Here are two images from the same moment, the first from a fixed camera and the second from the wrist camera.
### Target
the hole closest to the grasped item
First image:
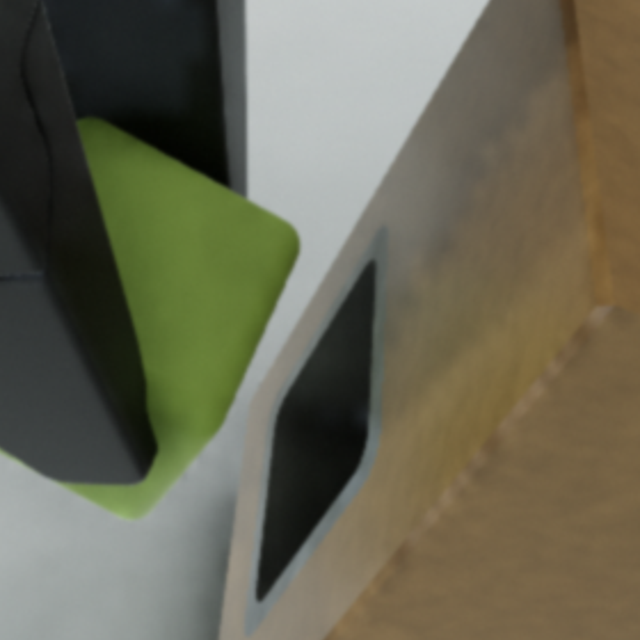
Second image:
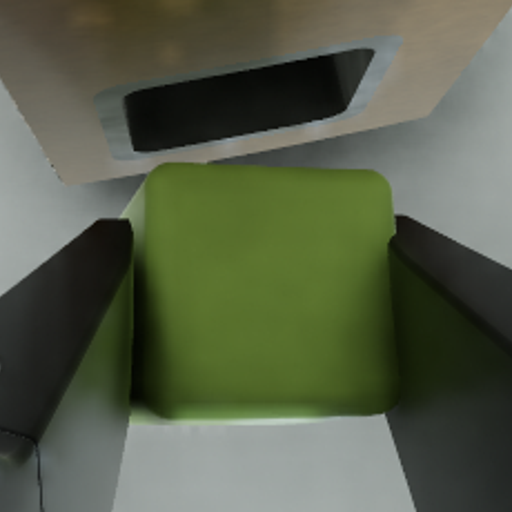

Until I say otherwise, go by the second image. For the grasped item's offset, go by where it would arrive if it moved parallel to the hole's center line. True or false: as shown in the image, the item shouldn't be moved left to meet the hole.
True
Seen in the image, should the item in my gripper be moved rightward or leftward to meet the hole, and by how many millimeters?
Rightward, 2.1 mm
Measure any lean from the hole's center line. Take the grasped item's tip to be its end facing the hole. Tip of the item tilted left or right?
Right
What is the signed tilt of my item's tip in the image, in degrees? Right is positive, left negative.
10°
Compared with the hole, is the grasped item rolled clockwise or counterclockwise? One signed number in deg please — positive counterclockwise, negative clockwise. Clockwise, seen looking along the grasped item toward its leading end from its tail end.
-13
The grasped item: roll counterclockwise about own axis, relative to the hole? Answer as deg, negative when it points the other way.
-13
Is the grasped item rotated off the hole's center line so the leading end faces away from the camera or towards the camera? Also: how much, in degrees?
5° away
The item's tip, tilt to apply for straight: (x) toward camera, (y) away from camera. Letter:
x
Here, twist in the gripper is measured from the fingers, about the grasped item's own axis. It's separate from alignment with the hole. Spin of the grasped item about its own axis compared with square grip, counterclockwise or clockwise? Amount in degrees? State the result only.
11° clockwise
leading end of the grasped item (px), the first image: (225, 384)
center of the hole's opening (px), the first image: (315, 429)
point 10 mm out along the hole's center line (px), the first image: (223, 399)
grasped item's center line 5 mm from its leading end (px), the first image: (182, 361)
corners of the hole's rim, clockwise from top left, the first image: (377, 247), (367, 456), (253, 613), (276, 409)
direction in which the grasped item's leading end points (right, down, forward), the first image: [0.88, 0.48, 0.04]
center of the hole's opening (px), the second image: (245, 106)
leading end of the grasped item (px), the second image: (244, 192)
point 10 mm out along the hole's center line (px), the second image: (262, 188)
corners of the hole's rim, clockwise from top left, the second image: (118, 93), (379, 43), (343, 115), (134, 155)
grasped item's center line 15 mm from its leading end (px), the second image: (247, 322)
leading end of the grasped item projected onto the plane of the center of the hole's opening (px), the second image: (227, 110)
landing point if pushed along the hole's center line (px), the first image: (316, 415)
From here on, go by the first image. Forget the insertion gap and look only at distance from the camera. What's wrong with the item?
Too far from the camera.
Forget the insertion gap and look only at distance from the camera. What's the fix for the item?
Move it toward the camera.
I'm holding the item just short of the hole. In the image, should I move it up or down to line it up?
down
